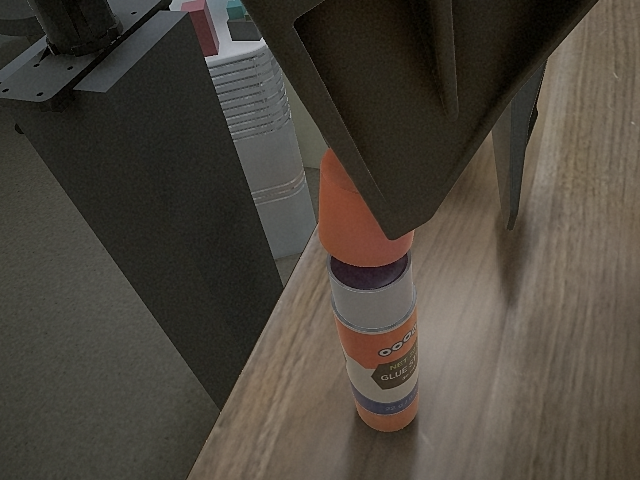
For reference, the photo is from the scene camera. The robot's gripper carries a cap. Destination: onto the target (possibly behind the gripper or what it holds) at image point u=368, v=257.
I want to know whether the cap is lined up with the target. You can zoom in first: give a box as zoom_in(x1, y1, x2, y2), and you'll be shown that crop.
zoom_in(280, 150, 460, 330)
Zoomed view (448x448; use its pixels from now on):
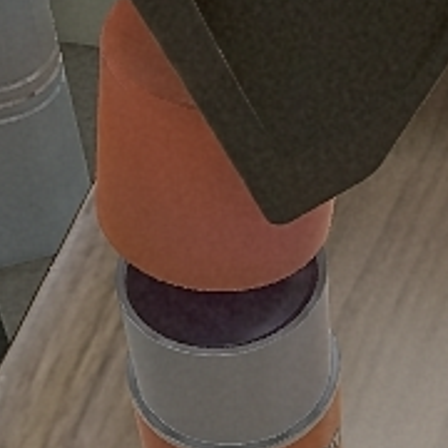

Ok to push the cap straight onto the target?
Not yet. Tilt the cap's tail end 9 degrees left and 3 degrees toward the camera, pivoting on its lower end. Move the cap 5 mm toward the camera. Then slide it straight on.

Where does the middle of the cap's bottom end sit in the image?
(212, 205)

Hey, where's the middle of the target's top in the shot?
(219, 267)

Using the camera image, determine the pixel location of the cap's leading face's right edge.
(329, 203)

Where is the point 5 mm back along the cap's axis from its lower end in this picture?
(215, 173)

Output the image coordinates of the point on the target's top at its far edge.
(209, 189)

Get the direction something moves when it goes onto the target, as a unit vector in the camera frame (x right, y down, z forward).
[0.15, 0.65, 0.74]

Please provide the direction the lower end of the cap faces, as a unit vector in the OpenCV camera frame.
[-0.01, 0.71, 0.71]

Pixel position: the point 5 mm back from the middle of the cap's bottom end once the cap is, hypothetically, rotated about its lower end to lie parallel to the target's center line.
(208, 175)

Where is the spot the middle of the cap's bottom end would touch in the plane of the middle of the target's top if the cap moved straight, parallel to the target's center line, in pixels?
(216, 233)

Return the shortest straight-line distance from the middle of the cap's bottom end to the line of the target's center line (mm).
5 mm
